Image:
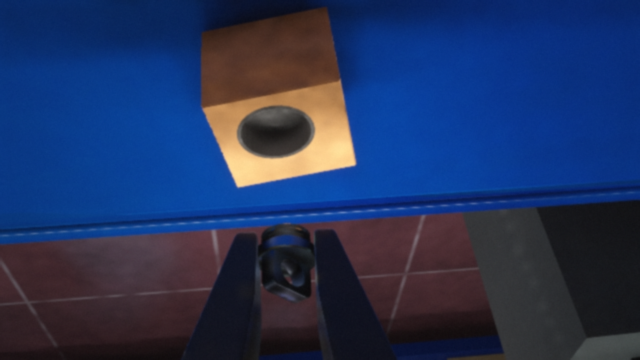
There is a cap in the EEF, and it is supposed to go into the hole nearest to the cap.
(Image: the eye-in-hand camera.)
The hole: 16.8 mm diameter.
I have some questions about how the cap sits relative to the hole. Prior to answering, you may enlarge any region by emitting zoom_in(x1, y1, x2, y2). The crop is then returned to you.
zoom_in(130, 30, 450, 350)
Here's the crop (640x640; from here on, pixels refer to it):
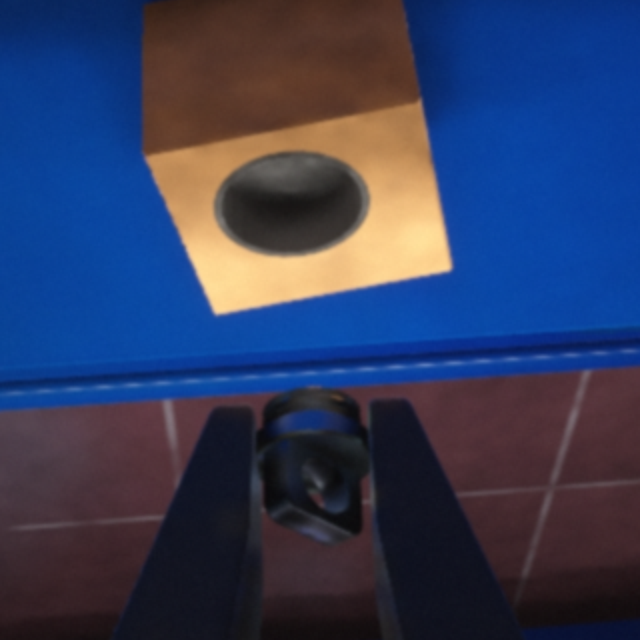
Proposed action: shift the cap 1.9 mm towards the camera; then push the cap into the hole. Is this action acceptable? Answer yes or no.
No. That move goes the wrong way. Swing the cap's tail end 3.3 deg right, pivoting on its leading end. Move the cap 1.9 mm away from the camera. Then push it straight in.
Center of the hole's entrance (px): (292, 206)
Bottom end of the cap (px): (311, 411)
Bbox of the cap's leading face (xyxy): [262, 384, 360, 437]
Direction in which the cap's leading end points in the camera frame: [-0.05, -0.79, 0.61]
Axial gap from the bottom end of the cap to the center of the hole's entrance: 30.6 mm
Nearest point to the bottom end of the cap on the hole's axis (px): (311, 421)
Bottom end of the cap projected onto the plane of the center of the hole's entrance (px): (292, 195)
